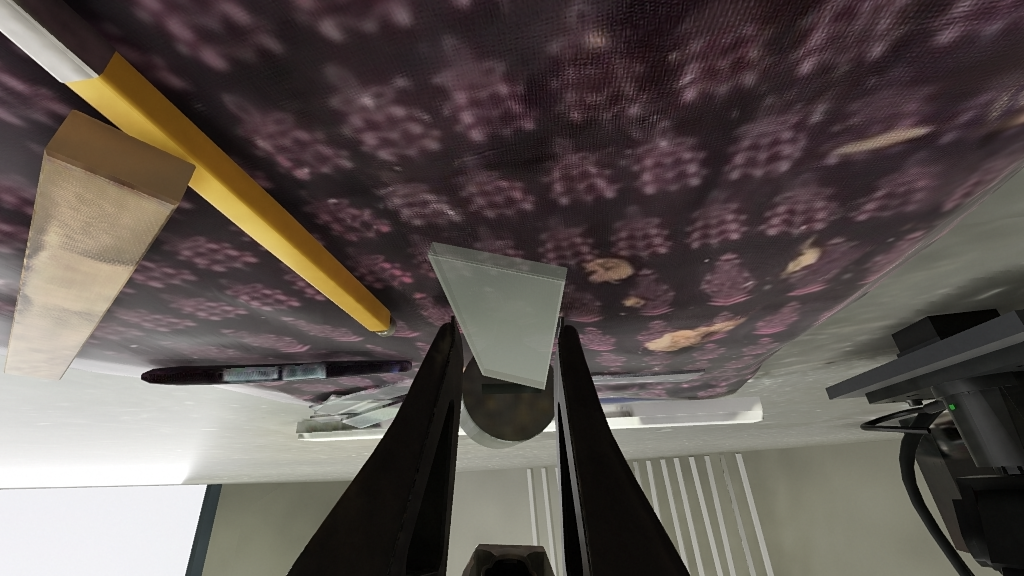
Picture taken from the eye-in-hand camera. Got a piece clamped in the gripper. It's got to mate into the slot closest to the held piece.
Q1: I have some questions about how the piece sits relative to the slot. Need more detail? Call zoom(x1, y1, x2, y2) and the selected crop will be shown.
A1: zoom(420, 200, 680, 460)
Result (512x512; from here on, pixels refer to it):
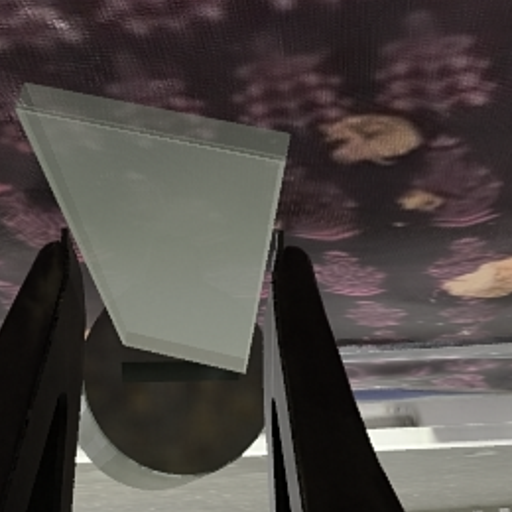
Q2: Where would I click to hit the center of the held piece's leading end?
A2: [185, 352]
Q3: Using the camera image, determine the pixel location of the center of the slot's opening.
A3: [180, 371]
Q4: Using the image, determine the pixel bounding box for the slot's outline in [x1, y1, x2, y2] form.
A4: [121, 360, 239, 382]
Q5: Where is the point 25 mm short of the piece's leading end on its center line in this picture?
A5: [181, 323]
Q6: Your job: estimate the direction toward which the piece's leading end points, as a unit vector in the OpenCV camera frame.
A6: [0.04, 0.42, 0.91]
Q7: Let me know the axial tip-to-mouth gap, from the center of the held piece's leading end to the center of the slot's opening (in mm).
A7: 19.6
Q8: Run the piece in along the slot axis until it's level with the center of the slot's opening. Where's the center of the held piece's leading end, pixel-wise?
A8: [166, 372]
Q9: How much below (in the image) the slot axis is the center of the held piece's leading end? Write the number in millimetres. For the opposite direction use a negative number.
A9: 0.4
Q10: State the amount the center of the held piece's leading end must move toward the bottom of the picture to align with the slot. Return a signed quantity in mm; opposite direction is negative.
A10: -0.4
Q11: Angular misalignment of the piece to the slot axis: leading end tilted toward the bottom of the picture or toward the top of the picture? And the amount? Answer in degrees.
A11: 2° up
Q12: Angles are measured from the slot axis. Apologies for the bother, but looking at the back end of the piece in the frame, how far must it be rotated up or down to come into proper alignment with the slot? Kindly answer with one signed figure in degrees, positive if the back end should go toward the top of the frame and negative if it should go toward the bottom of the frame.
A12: +2°
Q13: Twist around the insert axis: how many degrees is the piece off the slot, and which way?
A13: 17°, clockwise
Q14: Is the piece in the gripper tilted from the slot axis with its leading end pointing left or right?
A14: right
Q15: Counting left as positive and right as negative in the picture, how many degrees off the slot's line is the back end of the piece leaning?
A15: 15°
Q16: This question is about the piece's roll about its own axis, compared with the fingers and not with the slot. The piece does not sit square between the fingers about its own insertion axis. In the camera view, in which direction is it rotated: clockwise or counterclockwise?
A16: Clockwise
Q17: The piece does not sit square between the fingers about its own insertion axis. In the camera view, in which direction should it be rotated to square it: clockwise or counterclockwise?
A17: Counterclockwise
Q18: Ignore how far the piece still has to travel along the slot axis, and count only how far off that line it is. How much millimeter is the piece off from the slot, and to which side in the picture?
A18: 3.5 mm to the left
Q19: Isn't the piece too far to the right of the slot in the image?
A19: No
